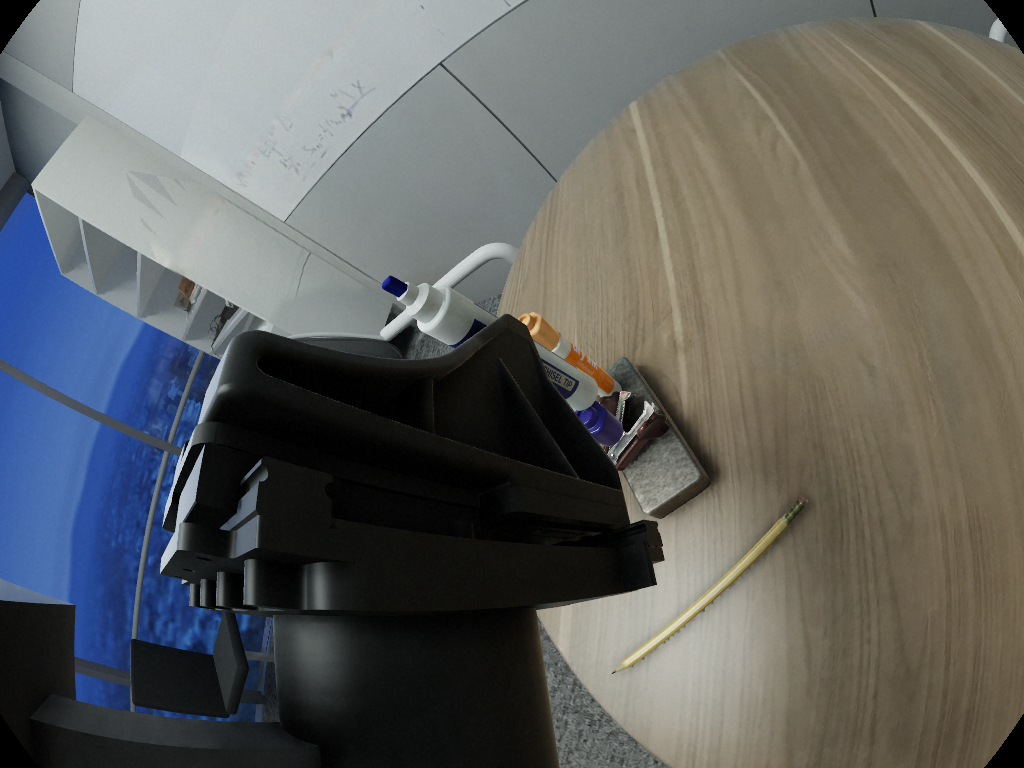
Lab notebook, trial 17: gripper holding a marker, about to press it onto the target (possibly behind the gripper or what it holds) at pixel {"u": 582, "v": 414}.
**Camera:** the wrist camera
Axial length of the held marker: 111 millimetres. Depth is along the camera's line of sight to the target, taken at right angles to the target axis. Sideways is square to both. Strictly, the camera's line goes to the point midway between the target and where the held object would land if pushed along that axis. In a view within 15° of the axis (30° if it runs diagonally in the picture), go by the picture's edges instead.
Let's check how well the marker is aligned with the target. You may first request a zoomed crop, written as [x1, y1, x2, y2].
[540, 330, 640, 430]
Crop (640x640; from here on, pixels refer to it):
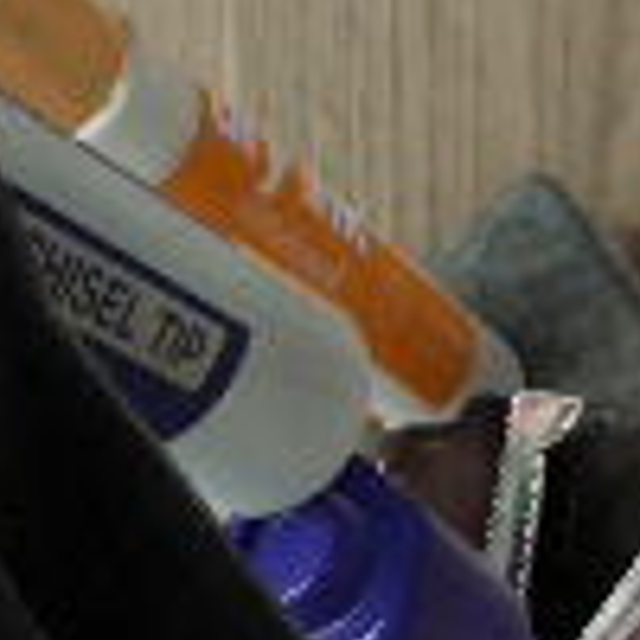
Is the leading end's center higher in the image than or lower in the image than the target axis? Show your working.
Leading end at [273, 405], target at [273, 540]
Gap along the axis ≈ 3.6 mm
Pushed straight on, it lands at [298, 423]
Its miss has a component of 111.0 px toward the top of the picture
Scale that way ≈ 13.25 px/mm
Offset = 111.0 / 13.25 = 8.4 mm
So: Higher
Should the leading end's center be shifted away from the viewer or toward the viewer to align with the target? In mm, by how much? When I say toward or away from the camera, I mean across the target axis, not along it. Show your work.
Leading end at [273, 405], target at [273, 540]
Gap along the axis ≈ 3.6 mm
Pushed straight on, it lands at [298, 423]
Its miss has a component of 46.0 px away from the viewer
Scale that way ≈ 10.4 px/mm
Offset = 46.0 / 10.4 = 4.4 mm
So: 4.4 mm toward
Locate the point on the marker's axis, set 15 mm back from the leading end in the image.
[159, 339]
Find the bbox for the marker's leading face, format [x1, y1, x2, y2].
[177, 295, 374, 517]
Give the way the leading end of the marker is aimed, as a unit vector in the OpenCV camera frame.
[0.66, 0.33, 0.67]
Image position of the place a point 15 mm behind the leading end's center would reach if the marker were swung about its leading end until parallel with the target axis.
[165, 327]
